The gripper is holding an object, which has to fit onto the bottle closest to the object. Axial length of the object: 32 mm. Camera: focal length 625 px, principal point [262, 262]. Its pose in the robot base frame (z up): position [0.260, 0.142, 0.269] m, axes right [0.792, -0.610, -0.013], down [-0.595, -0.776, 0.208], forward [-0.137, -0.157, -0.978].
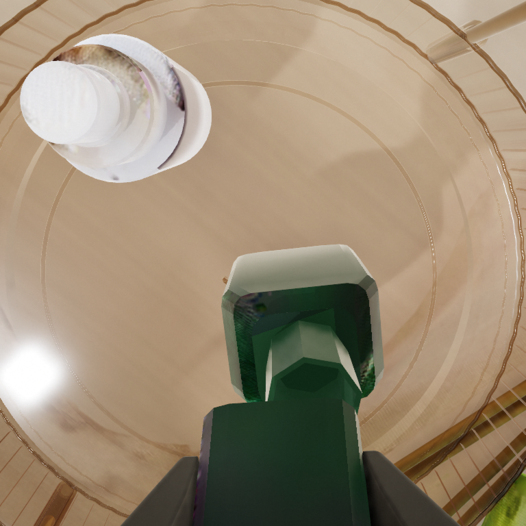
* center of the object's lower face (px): [283, 458]
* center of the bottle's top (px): [313, 402]
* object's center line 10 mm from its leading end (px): [284, 497]
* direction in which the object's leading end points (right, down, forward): [0.02, -0.44, 0.90]
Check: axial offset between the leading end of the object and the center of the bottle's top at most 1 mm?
no
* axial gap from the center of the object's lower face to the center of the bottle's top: 29 mm
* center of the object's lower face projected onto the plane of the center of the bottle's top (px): [281, 397]
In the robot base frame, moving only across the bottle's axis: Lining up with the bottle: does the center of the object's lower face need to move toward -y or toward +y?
-y
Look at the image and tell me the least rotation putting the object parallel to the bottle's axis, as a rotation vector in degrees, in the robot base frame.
[-11, 9, 0]
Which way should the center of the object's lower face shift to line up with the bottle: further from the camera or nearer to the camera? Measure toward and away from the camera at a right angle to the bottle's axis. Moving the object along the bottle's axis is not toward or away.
further
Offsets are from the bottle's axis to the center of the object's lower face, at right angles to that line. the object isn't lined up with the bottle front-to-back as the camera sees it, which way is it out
forward, toward the camera
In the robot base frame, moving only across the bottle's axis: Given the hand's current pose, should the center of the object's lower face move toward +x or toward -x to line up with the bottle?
+x
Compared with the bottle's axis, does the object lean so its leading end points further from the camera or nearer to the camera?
nearer
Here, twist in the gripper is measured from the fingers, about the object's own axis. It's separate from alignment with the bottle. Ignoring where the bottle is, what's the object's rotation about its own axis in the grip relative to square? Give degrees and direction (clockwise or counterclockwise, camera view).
4° counterclockwise
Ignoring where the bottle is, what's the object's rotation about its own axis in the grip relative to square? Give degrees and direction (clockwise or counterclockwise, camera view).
4° counterclockwise
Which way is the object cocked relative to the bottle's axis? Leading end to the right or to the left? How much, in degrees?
right, 2 degrees
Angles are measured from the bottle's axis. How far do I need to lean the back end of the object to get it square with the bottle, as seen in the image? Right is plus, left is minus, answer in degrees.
2°
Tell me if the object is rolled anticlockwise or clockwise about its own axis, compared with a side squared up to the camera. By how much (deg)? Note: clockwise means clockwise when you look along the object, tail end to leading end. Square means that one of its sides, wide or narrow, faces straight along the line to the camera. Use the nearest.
anticlockwise, 5 degrees
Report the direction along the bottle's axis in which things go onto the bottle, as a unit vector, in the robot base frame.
[0.00, 0.00, -1.00]
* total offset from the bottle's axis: 8 mm
